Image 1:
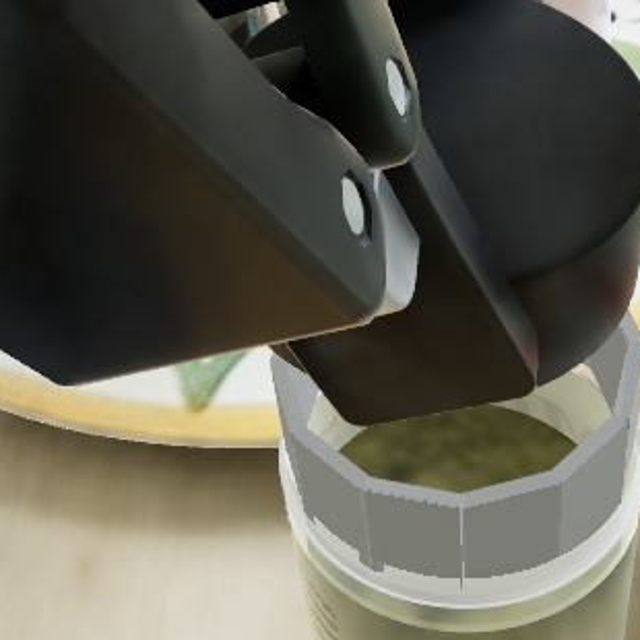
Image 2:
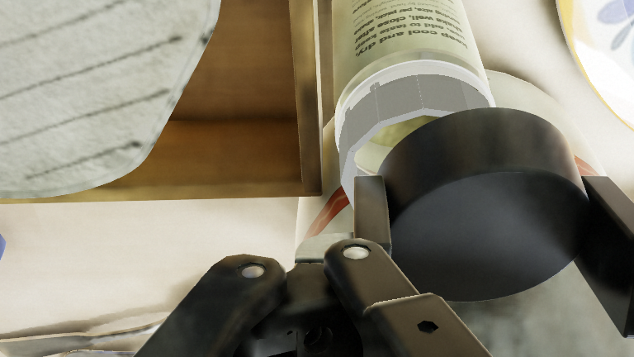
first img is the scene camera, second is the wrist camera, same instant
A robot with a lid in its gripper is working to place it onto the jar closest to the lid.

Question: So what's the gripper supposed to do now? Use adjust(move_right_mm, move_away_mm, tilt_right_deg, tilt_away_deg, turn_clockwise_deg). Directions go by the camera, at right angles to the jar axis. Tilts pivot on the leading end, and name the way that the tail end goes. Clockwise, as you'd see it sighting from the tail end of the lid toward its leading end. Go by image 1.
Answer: adjust(2.8, -11.0, -4, -1, 0)
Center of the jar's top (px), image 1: [456, 349]
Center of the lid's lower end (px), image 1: [425, 243]
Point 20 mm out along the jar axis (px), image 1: [450, 234]
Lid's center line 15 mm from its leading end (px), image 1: [429, 150]
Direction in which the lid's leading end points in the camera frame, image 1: [0.04, 0.59, 0.81]
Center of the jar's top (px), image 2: [424, 176]
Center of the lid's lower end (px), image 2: [470, 182]
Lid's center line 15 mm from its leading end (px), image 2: [482, 227]
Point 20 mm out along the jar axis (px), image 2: [433, 231]
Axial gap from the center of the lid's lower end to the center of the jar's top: 0.69 cm
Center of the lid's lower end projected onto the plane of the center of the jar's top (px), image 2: [466, 165]
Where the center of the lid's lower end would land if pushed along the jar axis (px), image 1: [428, 281]
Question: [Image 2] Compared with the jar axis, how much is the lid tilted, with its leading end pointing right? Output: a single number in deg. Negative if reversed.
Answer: 0
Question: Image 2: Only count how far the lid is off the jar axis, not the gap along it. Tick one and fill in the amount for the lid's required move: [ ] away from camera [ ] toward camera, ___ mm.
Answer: Away from camera, 1.1 mm
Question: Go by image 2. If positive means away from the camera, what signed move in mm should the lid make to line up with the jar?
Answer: +1.1 mm
